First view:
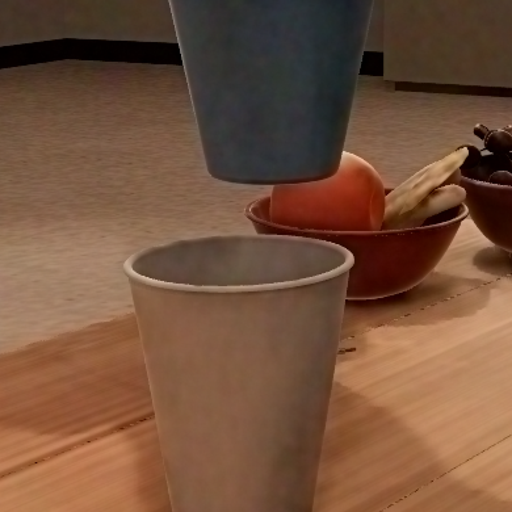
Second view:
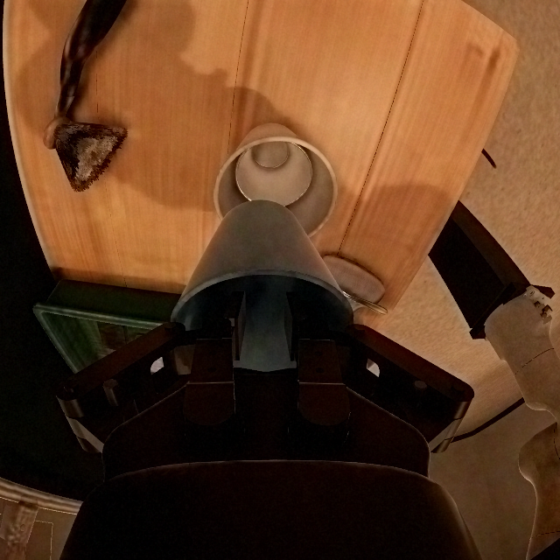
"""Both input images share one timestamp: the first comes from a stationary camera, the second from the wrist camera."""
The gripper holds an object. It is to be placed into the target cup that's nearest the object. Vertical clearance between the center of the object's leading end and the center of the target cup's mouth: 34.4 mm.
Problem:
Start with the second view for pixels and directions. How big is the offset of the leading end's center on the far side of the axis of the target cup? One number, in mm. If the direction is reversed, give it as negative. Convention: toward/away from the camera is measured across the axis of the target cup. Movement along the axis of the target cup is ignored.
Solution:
5.9

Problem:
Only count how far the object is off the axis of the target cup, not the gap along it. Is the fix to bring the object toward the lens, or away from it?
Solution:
Toward the lens, 5.9 mm.

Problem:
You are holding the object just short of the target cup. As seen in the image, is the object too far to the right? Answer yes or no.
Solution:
No

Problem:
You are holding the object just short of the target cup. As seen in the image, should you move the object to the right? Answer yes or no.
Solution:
Yes
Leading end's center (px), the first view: (273, 174)
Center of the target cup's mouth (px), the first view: (239, 259)
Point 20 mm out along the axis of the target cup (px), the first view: (238, 210)
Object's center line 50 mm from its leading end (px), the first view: (271, 46)
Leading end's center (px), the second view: (259, 233)
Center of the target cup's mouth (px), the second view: (276, 198)
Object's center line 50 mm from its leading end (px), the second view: (260, 289)
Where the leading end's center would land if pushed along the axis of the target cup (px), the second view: (259, 206)
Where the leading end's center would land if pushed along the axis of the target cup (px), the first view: (274, 259)

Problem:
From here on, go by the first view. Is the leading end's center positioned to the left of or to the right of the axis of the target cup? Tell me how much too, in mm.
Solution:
Right, 14.2 mm

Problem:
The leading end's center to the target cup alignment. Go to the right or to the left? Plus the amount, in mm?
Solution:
Left, 14.2 mm
